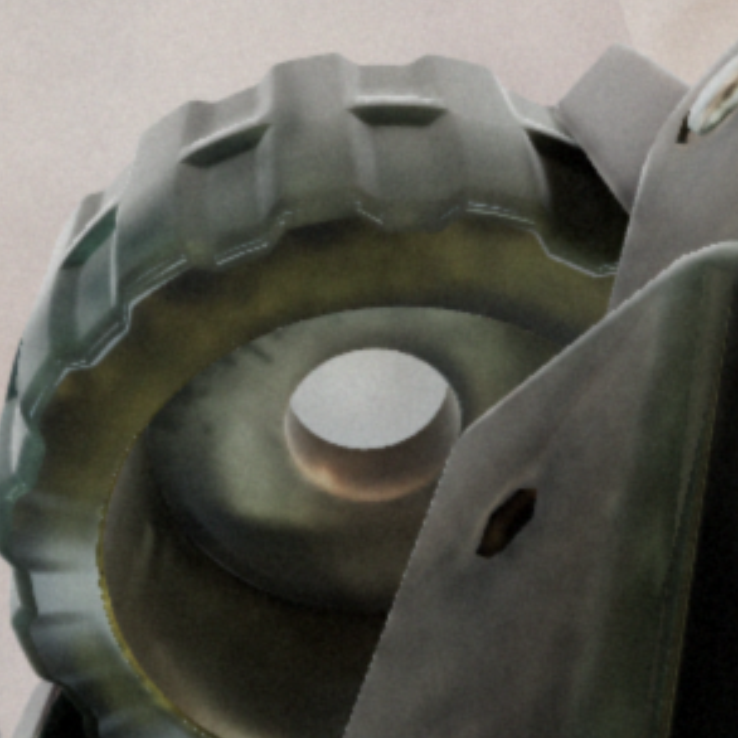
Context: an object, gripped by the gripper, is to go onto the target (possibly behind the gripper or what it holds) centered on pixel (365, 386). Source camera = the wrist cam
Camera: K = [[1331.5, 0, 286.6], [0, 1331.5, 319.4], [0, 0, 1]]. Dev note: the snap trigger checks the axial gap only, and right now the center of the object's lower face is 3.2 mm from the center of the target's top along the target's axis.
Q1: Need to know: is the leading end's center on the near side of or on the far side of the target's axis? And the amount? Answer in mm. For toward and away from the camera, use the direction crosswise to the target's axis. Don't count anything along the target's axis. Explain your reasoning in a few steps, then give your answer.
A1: Leading end at [366, 373], target at [365, 386]
Gap along the axis ≈ 3.2 mm
Pushed straight on, it lands at [366, 359]
Its miss has a component of 26.8 px to the near side
Scale that way ≈ 9.67 px/mm
Offset = 26.8 / 9.67 = 2.8 mm
Final answer: 2.8 mm to the near side

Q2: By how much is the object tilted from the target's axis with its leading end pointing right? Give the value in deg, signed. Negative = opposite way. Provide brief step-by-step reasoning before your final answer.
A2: Leading end at [366, 373]
20 mm back along its center line: [381, 494]
If it were straight, that would be at [359, 477]
The difference has a component of 23.2 px right
At about 12.82 px/mm, that's 23.2 / 12.82 = 1.8 mm
Its tail end leans asin(1.8 / 20) = 5° that way, so its leading end points left
Final answer: -5

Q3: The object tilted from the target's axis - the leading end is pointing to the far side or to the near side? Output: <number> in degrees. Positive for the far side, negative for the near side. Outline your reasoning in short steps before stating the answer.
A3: If it were straight, the object would be seen about 24° from end-on
It's seen about 28° from end-on
Its tail end leans 28 - 24 = 4° to the far side, so its leading end points to the near side
Final answer: -4

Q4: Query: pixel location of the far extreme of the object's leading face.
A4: [346, 636]

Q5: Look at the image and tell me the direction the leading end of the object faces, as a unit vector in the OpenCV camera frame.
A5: [-0.01, -0.44, 0.90]

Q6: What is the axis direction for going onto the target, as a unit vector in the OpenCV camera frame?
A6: [0.08, -0.37, 0.93]

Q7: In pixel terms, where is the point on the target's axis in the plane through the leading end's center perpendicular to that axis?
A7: [365, 400]
